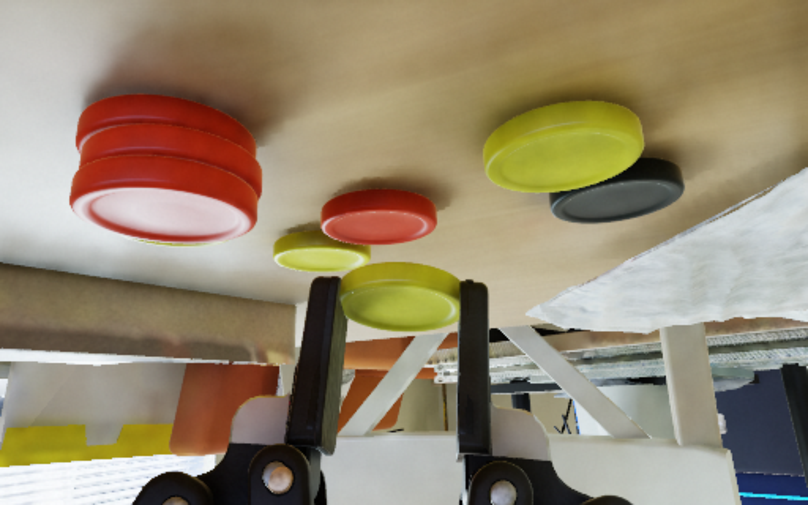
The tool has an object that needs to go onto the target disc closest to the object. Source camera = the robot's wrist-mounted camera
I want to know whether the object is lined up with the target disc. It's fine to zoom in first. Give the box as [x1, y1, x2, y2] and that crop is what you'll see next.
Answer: [260, 90, 540, 370]
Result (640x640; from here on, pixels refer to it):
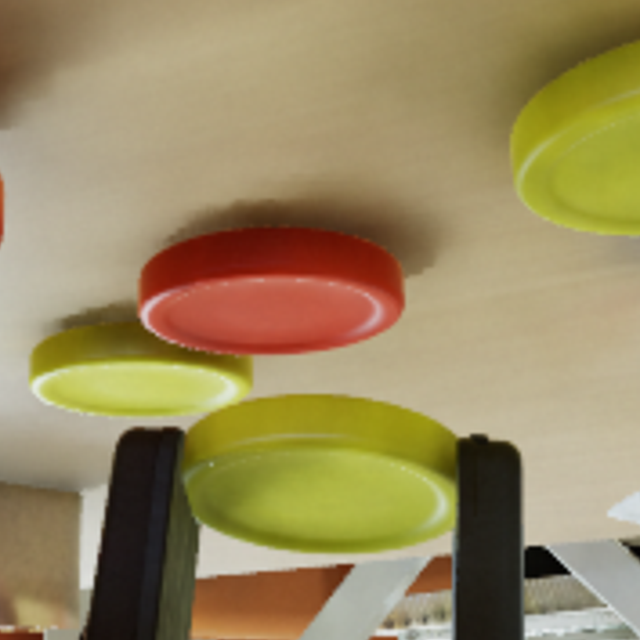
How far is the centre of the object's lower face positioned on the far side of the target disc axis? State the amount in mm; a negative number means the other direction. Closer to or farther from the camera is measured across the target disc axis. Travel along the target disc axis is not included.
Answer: -9.2
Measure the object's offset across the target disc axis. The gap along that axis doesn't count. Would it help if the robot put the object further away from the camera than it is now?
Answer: Yes
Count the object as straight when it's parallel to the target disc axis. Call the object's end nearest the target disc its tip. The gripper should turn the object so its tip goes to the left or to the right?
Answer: So the tip goes to the left.
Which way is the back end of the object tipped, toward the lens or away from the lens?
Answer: Toward the lens
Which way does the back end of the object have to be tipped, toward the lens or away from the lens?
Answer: Away from the lens
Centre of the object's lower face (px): (324, 457)
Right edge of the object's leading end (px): (471, 463)
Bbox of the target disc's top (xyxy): [139, 272, 405, 357]
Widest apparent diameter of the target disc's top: 266 px
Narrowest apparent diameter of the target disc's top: 86 px
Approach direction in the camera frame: [-0.04, -0.96, 0.28]
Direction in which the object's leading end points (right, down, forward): [0.04, -0.88, 0.47]
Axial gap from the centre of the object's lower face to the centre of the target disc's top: 19.0 mm
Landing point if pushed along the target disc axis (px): (318, 292)
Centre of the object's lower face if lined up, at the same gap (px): (277, 475)
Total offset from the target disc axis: 10.6 mm
